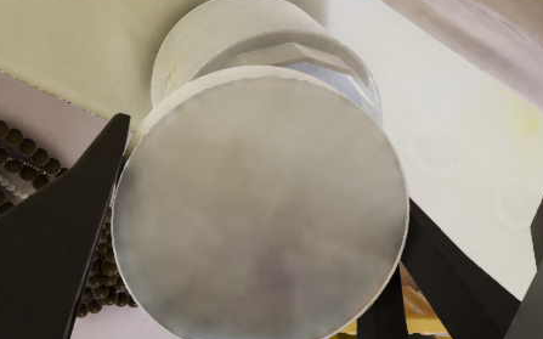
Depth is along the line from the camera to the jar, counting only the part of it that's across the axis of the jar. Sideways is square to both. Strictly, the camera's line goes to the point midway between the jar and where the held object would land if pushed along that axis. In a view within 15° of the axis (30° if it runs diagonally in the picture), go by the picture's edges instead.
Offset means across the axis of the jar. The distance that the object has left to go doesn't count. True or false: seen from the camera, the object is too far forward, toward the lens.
True

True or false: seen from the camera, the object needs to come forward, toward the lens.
False

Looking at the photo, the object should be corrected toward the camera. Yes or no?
No

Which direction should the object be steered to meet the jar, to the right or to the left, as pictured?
It should be steered to the right.

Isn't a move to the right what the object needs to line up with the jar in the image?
Yes

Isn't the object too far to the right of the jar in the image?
No

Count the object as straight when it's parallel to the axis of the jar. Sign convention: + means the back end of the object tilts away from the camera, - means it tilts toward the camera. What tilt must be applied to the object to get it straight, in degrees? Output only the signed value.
+15

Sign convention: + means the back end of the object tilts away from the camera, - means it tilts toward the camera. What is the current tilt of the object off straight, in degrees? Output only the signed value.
-15
